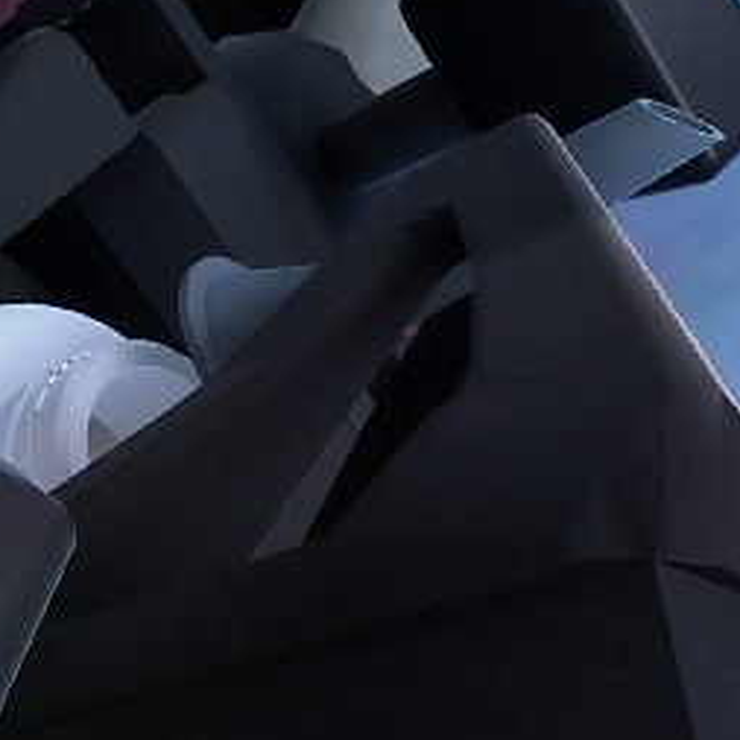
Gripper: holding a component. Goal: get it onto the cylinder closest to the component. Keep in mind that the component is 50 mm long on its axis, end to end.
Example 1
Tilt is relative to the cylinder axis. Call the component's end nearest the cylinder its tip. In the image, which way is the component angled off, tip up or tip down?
Tip down
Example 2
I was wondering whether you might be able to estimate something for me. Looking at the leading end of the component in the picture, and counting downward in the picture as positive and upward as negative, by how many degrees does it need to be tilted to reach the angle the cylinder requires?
-5.6°
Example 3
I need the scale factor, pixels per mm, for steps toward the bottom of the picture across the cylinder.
10.2
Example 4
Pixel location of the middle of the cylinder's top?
(165, 457)
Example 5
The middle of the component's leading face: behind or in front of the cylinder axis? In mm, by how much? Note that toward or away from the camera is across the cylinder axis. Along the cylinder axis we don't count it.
behind, 7.9 mm
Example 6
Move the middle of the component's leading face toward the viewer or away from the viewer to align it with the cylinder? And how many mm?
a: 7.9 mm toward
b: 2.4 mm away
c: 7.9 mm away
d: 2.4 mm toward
a
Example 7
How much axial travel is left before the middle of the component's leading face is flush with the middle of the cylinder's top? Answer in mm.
8.5 mm
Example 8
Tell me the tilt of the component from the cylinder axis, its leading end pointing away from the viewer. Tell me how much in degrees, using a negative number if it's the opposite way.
-14.3
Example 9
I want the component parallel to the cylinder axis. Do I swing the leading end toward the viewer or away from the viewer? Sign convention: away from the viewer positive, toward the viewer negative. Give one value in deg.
14.3
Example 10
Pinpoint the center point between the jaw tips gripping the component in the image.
(509, 190)
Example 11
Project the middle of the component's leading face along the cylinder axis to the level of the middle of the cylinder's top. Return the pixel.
(197, 386)
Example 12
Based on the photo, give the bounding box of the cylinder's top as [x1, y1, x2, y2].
[60, 337, 257, 584]
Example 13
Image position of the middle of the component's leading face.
(254, 361)
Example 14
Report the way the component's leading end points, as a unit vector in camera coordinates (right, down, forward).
[-0.81, 0.46, 0.36]
